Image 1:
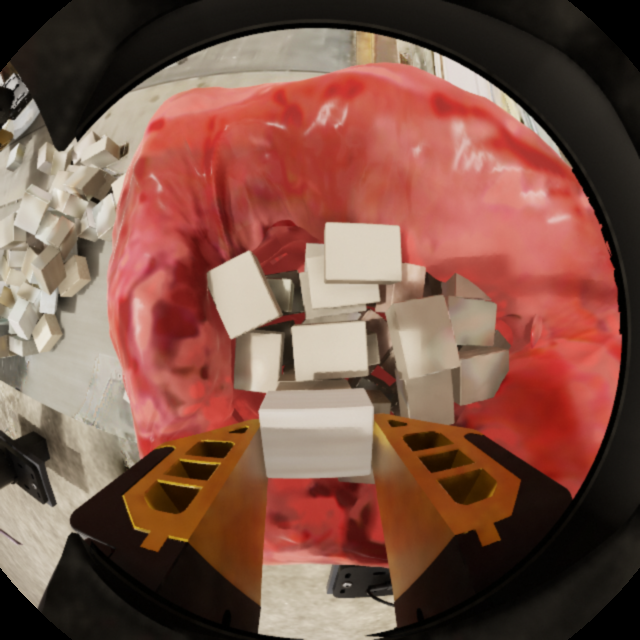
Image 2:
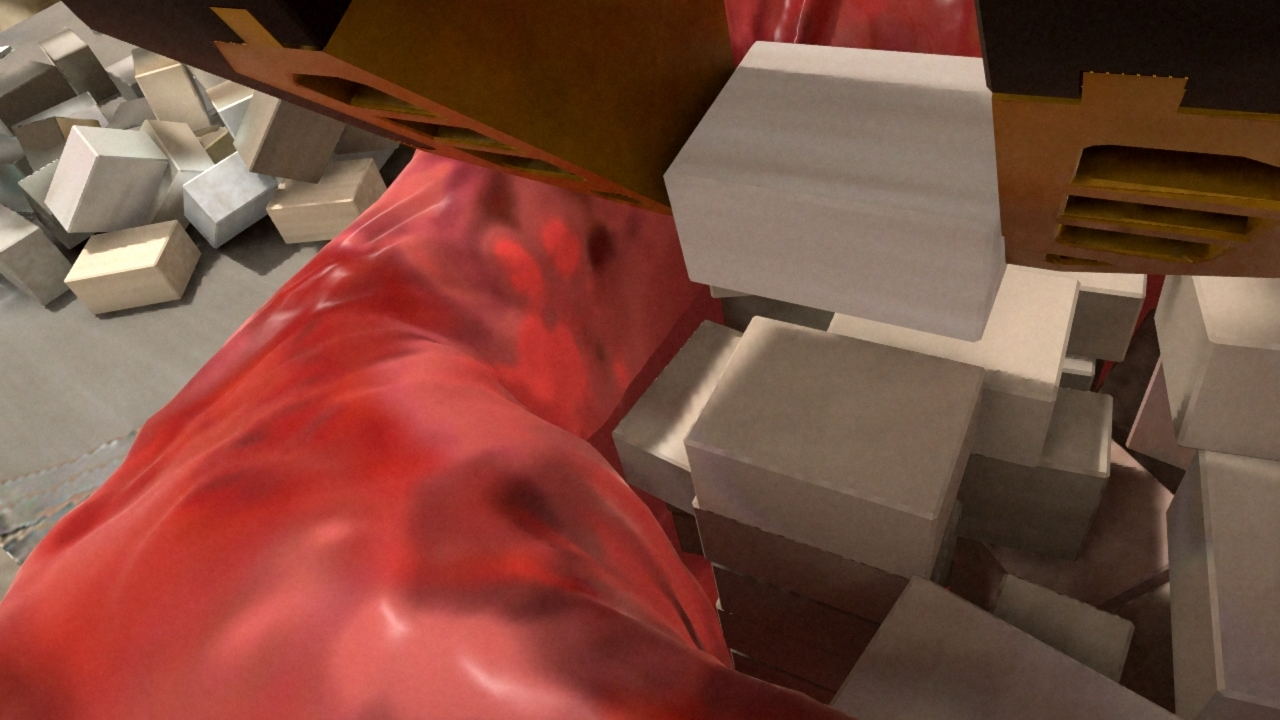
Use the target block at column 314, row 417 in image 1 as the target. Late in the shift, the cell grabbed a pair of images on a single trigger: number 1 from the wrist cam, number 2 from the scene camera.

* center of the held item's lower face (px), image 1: [316, 422]
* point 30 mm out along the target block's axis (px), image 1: [315, 446]
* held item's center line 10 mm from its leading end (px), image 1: [317, 435]
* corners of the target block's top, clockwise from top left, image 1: [273, 390], [352, 387], [352, 440], [278, 443]
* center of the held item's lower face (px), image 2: [859, 235]
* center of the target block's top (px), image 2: [834, 402]
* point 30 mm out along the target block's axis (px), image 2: [831, 238]
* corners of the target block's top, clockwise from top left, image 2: [753, 311], [989, 364], [937, 520], [679, 441]
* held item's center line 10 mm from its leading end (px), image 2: [857, 172]
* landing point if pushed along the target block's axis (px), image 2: [857, 367]
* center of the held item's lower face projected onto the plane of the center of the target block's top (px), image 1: [315, 402]

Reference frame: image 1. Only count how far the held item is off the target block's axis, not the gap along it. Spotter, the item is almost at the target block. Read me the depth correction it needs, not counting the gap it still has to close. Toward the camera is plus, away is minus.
-7.5 mm

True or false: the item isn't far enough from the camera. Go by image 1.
True

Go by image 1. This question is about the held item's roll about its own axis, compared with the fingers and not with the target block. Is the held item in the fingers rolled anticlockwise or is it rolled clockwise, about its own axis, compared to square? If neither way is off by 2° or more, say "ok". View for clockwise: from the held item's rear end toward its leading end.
ok

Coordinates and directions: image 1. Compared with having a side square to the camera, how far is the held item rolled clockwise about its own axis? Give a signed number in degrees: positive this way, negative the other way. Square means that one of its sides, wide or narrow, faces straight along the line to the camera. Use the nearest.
-1

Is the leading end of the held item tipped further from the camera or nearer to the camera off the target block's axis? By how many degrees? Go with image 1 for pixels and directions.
4° nearer

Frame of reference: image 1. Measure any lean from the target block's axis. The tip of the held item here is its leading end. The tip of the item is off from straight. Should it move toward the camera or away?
away

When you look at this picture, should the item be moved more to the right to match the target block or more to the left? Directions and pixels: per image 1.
left

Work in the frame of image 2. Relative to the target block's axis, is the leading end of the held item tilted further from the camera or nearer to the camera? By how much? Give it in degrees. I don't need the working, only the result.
4° further

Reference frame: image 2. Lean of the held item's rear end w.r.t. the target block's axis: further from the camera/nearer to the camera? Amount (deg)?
4° nearer
